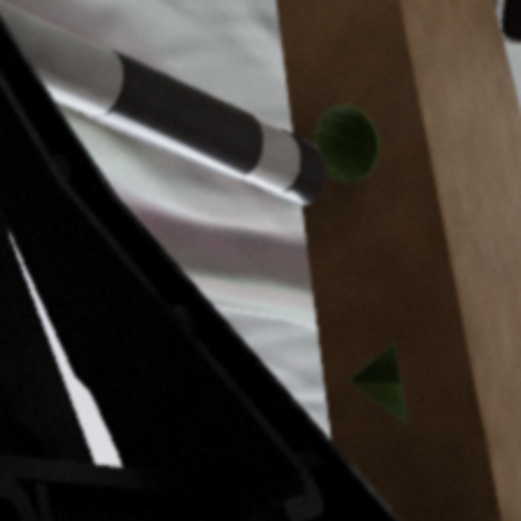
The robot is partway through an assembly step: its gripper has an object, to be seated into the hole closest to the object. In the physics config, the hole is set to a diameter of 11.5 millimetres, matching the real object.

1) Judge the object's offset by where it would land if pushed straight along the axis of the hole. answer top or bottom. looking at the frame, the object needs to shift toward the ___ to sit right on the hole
top

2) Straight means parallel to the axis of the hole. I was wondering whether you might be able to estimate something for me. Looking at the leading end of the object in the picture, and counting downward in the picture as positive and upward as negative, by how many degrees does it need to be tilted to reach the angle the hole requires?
-6°

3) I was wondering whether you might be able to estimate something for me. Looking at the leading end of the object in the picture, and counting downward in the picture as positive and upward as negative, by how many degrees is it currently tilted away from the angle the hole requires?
+6°

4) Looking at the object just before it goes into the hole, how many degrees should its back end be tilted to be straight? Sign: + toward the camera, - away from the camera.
+9°

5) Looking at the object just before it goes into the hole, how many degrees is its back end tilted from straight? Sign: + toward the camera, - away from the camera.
-9°
